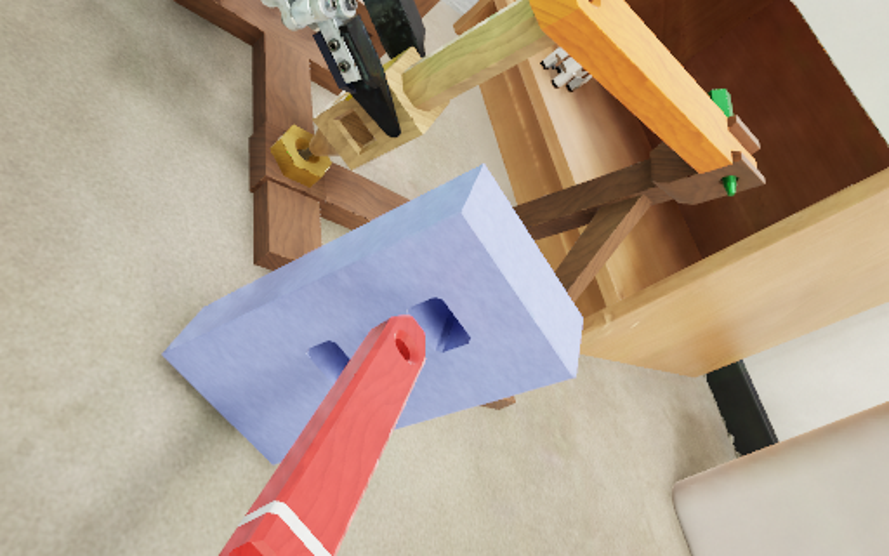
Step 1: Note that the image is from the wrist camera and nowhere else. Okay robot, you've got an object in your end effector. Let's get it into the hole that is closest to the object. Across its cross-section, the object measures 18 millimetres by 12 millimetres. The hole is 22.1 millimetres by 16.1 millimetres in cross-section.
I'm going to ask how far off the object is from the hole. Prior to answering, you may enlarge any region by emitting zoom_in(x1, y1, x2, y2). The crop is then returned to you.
zoom_in(220, 190, 550, 520)
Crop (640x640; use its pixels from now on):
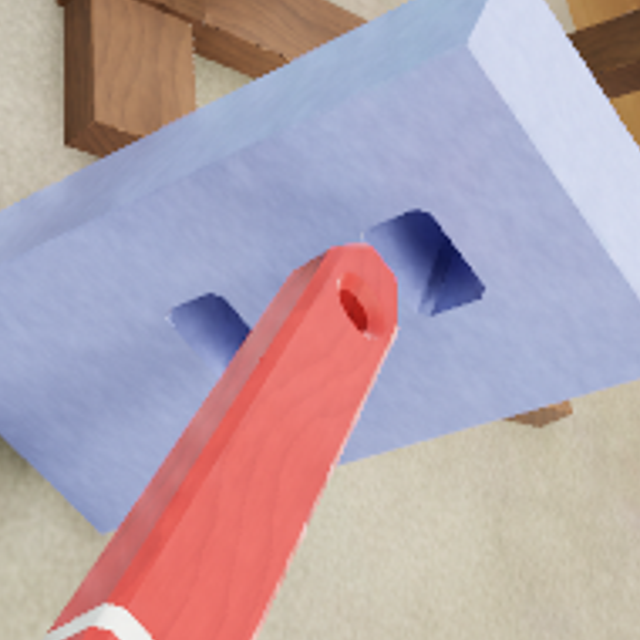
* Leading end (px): x=359, y=274
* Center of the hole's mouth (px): x=422, y=264
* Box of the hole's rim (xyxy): [353, 205, 491, 319]
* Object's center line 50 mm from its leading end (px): x=267, y=439
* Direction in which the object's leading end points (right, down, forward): [0.20, -0.37, 0.91]
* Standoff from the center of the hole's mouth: 12 mm
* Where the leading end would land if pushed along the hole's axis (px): x=379, y=231
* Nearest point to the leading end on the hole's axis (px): x=404, y=309

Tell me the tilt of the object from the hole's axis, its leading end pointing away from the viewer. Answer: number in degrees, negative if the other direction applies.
13

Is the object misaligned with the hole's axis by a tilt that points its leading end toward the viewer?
No

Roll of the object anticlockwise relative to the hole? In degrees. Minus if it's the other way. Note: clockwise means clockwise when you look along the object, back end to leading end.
5

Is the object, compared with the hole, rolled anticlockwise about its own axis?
Yes

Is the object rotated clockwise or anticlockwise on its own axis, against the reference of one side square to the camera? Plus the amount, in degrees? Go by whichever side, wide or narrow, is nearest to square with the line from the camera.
Clockwise, 26 degrees

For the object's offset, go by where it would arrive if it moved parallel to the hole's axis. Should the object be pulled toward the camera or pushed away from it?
pushed

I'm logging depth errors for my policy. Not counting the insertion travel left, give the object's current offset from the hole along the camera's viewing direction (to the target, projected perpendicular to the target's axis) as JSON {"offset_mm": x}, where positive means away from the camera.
{"offset_mm": -3}
